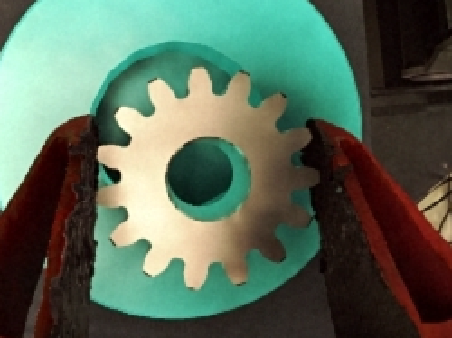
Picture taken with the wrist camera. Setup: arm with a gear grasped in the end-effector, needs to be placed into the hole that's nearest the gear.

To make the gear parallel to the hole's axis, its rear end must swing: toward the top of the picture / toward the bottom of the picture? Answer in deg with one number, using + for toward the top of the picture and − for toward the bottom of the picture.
-1
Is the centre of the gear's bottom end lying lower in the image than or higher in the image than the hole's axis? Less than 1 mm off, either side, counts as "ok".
lower
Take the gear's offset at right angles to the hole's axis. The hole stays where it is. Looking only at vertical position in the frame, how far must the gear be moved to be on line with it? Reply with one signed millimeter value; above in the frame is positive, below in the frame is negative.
+10.9 mm
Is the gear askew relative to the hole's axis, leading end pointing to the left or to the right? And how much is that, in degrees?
right, 5°
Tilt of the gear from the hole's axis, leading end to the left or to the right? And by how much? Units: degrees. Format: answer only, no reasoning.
right, 5°
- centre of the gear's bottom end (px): [200, 174]
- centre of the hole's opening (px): [179, 128]
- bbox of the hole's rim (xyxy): [89, 40, 267, 217]
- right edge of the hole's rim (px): [267, 127]
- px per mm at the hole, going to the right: 4.1
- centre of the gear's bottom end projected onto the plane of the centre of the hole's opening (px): [197, 173]
